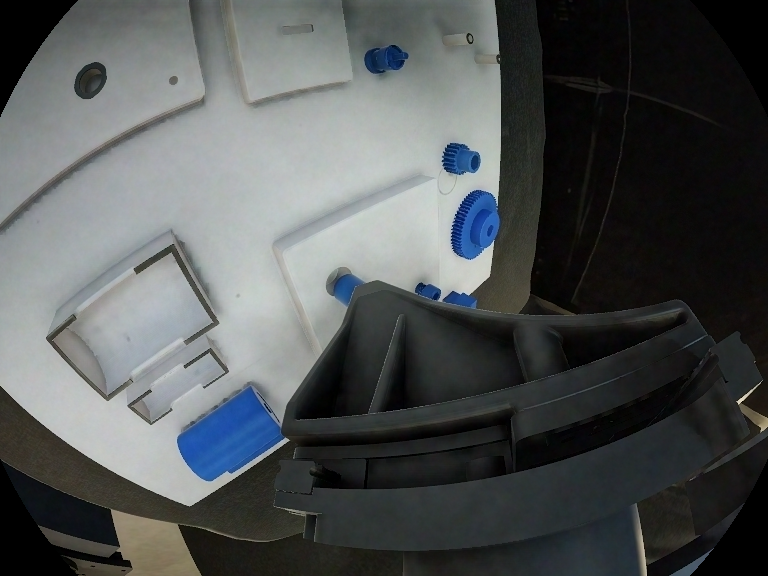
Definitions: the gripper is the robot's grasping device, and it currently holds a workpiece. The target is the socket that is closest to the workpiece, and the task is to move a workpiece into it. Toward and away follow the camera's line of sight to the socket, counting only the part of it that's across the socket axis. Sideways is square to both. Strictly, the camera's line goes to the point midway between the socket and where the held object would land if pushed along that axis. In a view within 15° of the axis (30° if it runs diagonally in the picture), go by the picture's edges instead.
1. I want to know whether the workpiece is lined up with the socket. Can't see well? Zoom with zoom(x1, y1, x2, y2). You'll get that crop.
zoom(280, 230, 380, 330)
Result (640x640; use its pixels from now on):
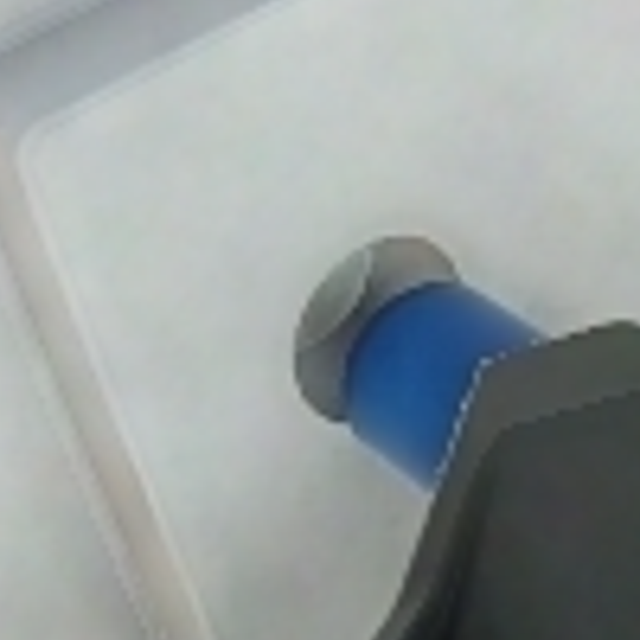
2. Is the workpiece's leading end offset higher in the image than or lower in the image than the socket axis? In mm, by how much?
0.5 mm lower
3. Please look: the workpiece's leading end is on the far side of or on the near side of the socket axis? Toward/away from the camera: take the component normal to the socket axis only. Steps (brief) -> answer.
Leading end at (426, 372), socket at (381, 332)
Gap along the axis ≈ 3.7 mm
Pushed straight in, it lands at (400, 354)
Its miss has a component of 28.8 px to the far side
Scale that way ≈ 8.64 px/mm
Offset = 28.8 / 8.64 = 3.3 mm
=> Far side
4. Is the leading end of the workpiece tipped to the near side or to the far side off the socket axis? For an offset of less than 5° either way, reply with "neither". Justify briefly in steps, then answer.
If it were straight, the workpiece would be seen about 46° from end-on
It's seen about 35° from end-on
Its back end leans 46 - 35 = 11° to the near side, so its leading end points to the far side
=> Far side
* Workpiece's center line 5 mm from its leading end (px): (456, 393)
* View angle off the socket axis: 44°
